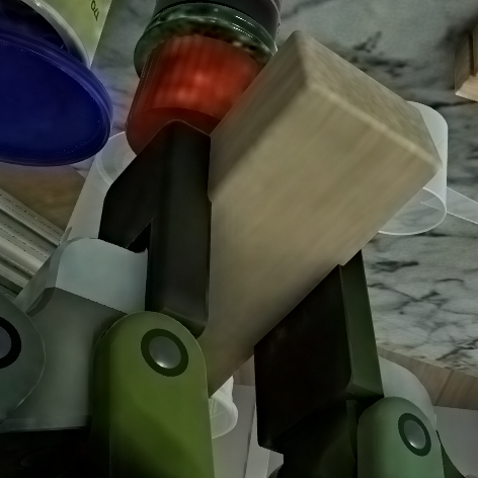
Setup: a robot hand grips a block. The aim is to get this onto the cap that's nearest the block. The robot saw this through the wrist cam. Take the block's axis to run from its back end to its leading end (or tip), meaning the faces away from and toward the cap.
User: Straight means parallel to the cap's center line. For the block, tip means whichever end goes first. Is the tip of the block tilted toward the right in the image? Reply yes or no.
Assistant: no
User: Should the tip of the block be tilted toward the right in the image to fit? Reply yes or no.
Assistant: yes
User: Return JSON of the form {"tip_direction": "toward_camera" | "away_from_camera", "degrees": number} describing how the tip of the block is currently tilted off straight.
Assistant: {"tip_direction": "away_from_camera", "degrees": 21}
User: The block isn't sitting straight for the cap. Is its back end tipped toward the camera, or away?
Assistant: Toward
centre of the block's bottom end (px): (217, 230)
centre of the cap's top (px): (188, 147)
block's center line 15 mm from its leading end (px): (222, 295)
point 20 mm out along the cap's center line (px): (166, 246)
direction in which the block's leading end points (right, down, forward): [-0.14, -0.62, 0.77]
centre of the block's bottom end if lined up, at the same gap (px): (171, 224)
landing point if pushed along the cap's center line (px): (232, 153)
